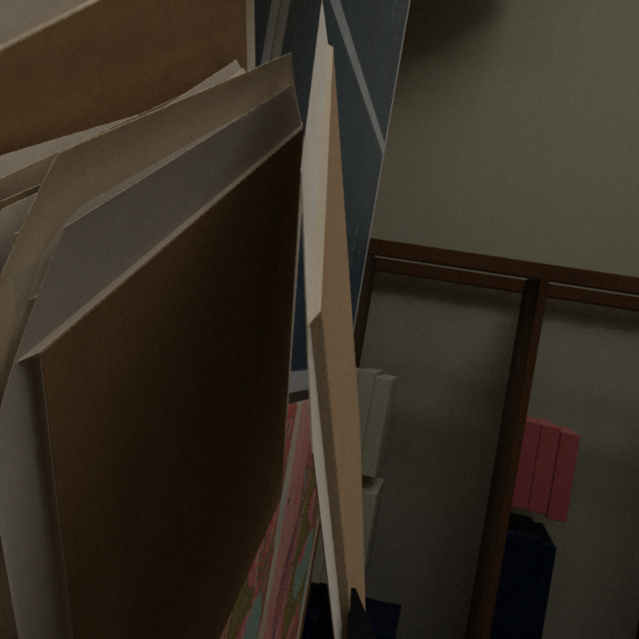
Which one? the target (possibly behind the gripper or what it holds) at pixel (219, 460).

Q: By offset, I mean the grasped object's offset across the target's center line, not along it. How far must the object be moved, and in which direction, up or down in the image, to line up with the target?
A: 26.1 mm down
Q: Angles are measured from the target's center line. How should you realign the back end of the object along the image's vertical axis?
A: Tilt it down
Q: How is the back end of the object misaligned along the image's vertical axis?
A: Tilted up
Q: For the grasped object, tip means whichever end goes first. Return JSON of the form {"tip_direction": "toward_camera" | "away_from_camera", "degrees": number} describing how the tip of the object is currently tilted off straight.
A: {"tip_direction": "toward_camera", "degrees": 4}
